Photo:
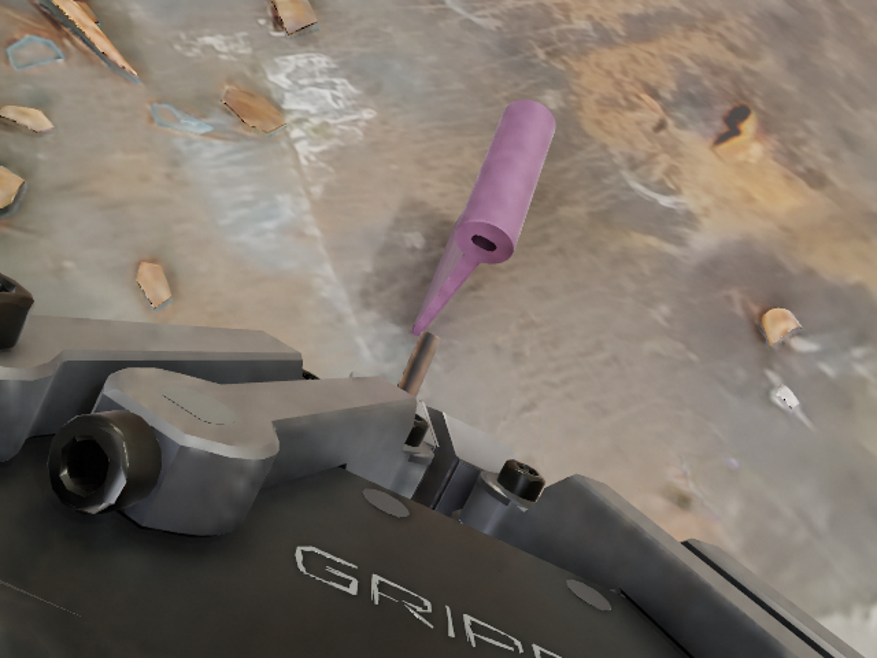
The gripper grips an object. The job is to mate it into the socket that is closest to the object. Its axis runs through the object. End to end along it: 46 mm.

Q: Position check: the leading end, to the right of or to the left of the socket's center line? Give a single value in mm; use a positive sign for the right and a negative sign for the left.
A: -3.8

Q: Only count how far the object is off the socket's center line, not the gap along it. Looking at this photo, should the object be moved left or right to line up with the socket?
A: It should be moved right.

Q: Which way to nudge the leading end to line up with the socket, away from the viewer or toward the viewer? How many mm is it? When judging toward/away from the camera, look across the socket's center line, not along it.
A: 1.9 mm away

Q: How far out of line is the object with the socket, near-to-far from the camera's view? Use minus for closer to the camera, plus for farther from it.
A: -1.9 mm

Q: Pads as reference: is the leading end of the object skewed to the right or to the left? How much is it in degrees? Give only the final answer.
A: 1° left

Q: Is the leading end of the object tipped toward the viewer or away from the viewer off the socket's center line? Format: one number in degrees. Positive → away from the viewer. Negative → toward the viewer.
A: -12
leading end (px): (431, 334)
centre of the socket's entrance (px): (483, 243)
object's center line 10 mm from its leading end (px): (413, 376)
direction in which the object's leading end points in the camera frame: [0.36, -0.86, 0.36]
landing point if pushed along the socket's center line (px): (470, 232)
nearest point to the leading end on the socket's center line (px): (446, 345)
